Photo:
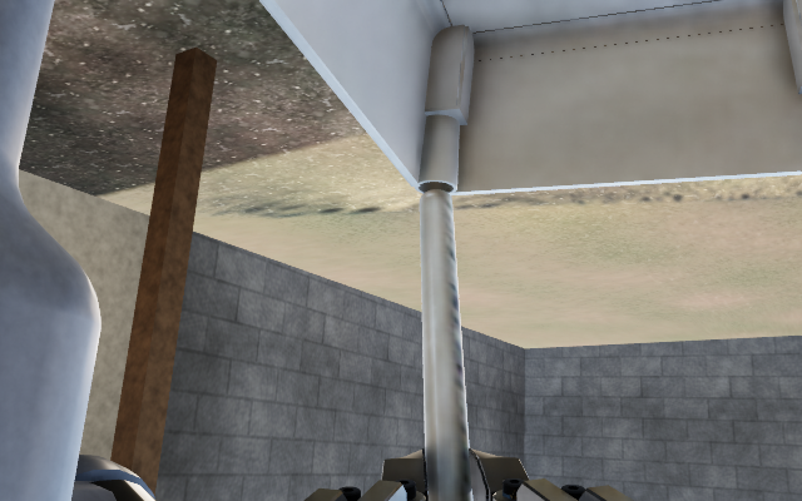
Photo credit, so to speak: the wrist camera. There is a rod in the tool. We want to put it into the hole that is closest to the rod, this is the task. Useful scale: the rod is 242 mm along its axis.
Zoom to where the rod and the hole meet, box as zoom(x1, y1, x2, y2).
zoom(320, 160, 510, 350)
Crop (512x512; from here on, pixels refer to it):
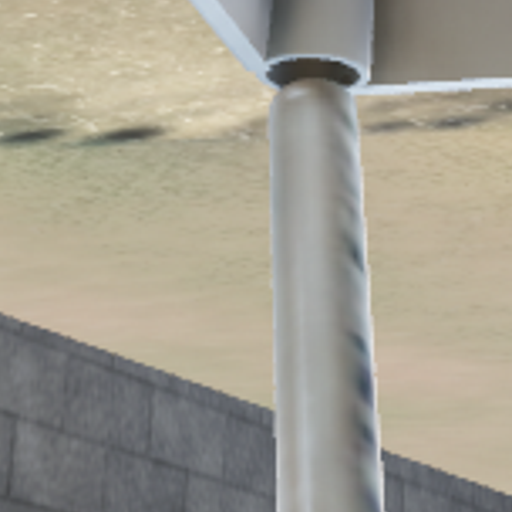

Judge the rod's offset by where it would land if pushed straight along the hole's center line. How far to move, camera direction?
6.7 mm toward the camera.

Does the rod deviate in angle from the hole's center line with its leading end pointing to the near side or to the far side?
Far side

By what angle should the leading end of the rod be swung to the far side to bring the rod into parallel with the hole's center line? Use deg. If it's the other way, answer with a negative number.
-26.7

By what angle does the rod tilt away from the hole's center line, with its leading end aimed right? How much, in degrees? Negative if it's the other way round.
-3.5

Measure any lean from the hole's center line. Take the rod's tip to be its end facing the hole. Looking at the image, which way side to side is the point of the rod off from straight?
Left

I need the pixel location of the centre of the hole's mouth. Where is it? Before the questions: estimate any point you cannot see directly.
(312, 75)

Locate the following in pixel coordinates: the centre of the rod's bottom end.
(312, 110)

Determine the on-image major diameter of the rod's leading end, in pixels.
89

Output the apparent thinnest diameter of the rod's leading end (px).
64

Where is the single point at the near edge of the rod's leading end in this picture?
(312, 77)

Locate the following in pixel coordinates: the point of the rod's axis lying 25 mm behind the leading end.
(317, 223)

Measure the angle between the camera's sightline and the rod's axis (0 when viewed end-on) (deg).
43.4

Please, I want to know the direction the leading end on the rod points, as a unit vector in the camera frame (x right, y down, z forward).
[0.00, -0.74, 0.68]

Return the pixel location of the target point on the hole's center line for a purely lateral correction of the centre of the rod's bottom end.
(311, 95)

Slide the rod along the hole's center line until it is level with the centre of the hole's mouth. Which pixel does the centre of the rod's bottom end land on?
(313, 90)

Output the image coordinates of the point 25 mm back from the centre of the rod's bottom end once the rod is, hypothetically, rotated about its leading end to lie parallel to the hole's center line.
(305, 259)

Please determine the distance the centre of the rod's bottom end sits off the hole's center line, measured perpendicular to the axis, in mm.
6.7

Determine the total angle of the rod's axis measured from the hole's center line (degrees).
26.9
